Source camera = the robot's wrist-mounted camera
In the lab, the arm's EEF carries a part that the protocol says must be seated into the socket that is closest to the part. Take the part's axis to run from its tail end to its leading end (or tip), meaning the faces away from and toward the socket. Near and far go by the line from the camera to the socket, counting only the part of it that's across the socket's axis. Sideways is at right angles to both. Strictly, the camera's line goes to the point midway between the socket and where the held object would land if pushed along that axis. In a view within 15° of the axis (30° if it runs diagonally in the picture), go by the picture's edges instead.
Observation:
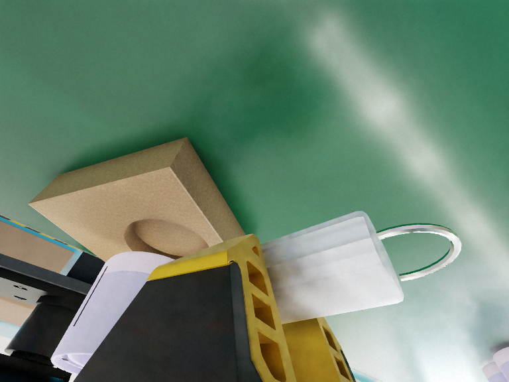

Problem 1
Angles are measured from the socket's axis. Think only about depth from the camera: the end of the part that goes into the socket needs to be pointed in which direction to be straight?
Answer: Toward the camera
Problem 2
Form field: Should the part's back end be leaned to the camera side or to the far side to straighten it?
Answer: The back end should be leaned 2° to the far side.
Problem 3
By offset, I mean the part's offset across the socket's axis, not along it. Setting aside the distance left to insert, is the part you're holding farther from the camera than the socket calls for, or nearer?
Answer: Nearer
